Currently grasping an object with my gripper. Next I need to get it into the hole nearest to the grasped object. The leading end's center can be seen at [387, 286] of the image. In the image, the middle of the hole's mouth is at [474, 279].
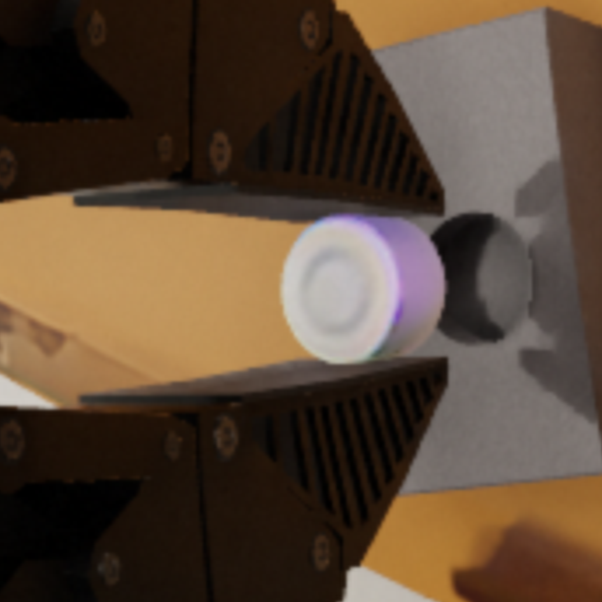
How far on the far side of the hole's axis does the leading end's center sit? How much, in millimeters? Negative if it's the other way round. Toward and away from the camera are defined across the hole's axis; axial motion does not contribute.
+2.9
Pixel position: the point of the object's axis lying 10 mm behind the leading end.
[355, 288]
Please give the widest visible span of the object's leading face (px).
142
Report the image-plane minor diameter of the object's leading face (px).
118
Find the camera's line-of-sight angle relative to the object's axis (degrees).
31
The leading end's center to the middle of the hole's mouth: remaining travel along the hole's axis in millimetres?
25.1 mm
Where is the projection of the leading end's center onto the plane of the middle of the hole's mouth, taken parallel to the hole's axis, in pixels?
[460, 280]
